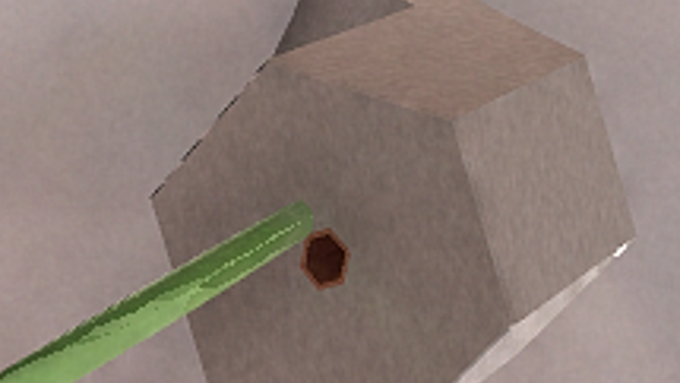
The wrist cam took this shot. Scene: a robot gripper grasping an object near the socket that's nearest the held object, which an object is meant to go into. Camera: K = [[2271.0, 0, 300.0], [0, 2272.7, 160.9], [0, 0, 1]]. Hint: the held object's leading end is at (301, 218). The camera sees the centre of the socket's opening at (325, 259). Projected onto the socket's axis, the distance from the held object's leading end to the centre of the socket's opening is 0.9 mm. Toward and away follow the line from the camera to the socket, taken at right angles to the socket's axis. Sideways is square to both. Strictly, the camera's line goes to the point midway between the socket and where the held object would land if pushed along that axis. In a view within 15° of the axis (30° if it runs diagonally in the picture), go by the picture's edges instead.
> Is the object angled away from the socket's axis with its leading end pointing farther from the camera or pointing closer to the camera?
farther
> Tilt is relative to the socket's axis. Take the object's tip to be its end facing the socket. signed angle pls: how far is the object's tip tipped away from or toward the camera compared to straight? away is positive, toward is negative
+6°
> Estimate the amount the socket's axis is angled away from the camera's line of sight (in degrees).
30
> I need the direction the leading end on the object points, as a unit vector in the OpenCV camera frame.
[0.35, -0.18, 0.92]
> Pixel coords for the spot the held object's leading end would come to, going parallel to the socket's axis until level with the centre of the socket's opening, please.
(305, 216)
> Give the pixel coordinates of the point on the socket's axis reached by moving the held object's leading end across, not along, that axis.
(320, 261)
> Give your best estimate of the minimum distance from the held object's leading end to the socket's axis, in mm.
4.5
